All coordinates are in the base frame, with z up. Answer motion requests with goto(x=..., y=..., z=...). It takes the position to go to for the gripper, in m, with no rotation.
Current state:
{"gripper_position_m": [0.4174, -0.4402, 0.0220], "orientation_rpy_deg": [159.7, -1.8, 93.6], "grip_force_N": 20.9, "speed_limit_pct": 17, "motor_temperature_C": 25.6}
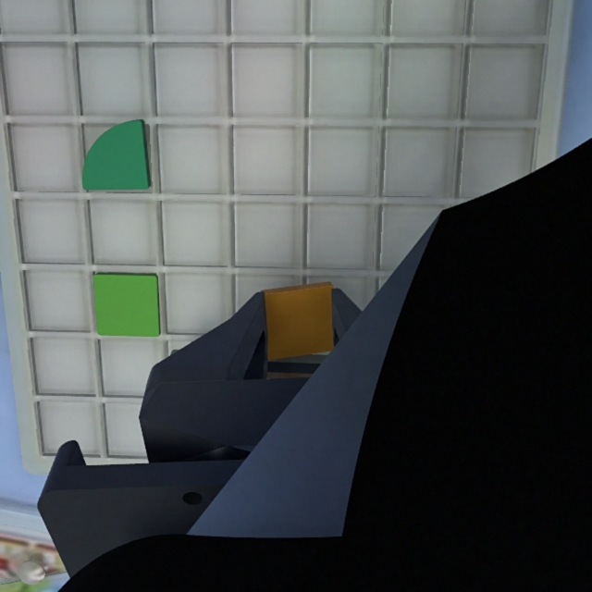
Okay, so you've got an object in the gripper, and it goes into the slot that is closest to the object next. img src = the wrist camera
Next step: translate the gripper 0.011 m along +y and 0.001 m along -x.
goto(x=0.4164, y=-0.4292, z=0.0220)
